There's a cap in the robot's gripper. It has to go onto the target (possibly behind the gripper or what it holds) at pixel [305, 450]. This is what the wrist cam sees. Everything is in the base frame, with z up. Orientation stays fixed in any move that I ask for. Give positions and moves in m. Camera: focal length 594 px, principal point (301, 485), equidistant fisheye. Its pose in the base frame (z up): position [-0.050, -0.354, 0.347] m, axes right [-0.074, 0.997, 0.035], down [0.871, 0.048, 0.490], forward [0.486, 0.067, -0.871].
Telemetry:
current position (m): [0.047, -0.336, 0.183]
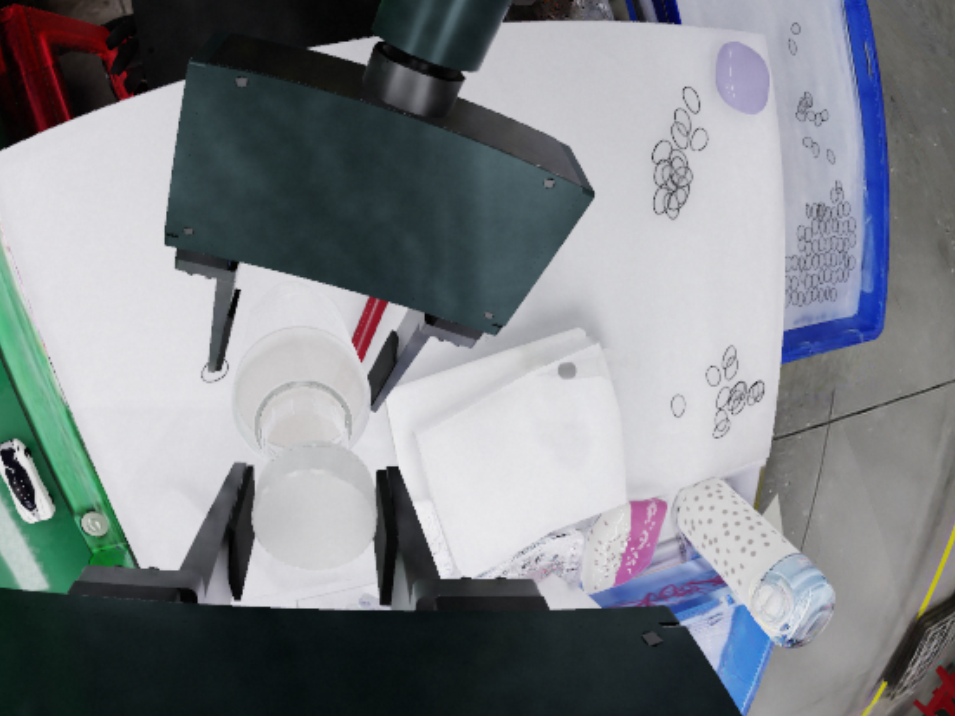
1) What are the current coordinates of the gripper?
[0.047, -0.336, 0.183]

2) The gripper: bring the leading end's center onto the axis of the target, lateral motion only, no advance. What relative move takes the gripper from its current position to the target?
[0.000, -0.002, 0.000]
